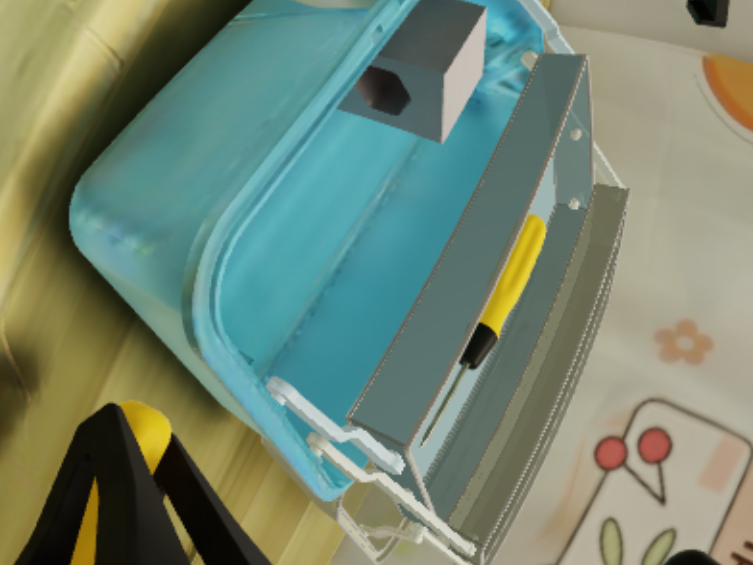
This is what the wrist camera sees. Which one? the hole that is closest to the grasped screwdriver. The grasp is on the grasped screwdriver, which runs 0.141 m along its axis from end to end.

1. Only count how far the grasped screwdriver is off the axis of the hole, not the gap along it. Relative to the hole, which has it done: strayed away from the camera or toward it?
toward
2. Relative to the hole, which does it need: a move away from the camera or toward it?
away
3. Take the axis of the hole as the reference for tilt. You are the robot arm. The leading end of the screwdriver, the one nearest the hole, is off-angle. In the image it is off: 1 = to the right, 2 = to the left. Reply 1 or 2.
2
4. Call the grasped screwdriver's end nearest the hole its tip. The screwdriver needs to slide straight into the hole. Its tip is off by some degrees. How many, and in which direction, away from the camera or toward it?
3 degrees, toward the camera.
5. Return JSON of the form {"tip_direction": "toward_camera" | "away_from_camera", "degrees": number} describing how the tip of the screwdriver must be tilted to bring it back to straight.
{"tip_direction": "away_from_camera", "degrees": 3}
